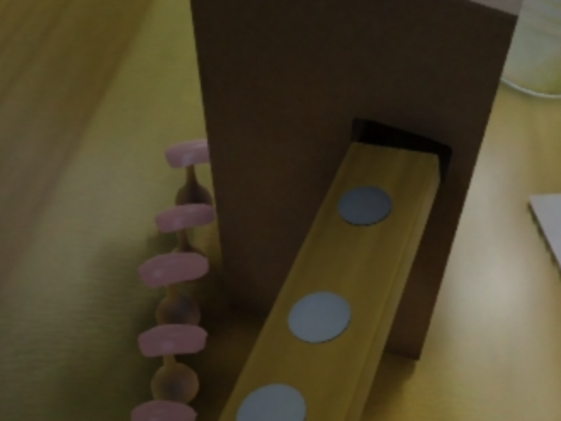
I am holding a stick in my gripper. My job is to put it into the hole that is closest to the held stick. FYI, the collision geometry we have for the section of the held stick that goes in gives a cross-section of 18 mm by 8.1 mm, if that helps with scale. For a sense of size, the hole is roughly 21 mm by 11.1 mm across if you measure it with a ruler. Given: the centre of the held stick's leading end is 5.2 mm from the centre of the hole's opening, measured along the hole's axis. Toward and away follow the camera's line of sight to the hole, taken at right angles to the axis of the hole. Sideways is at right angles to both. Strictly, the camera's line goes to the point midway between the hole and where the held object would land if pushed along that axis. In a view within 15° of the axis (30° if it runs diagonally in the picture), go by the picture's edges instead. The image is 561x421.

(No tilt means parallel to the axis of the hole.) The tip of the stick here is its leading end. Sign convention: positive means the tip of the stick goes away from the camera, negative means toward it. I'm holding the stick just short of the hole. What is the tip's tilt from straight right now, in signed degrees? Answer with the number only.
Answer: -4
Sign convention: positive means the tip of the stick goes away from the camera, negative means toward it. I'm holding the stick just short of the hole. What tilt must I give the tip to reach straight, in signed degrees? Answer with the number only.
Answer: 4
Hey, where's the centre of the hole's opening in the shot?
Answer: x=400, y=151
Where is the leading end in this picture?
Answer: x=396, y=161
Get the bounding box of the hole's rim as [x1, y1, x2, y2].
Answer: [349, 114, 453, 185]
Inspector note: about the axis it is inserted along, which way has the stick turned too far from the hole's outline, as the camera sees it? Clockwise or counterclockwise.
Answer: counterclockwise
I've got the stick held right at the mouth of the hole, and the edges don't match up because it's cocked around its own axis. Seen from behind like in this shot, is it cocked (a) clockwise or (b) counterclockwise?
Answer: b
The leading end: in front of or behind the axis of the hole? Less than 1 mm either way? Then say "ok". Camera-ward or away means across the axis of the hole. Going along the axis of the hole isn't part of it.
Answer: in front
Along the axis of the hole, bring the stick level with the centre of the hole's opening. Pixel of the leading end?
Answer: x=403, y=145
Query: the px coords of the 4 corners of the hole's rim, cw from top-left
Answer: x=352, y=114, x=453, y=145, x=443, y=185, x=349, y=157
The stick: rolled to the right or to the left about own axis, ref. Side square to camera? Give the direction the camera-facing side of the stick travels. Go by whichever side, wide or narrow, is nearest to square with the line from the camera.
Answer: left
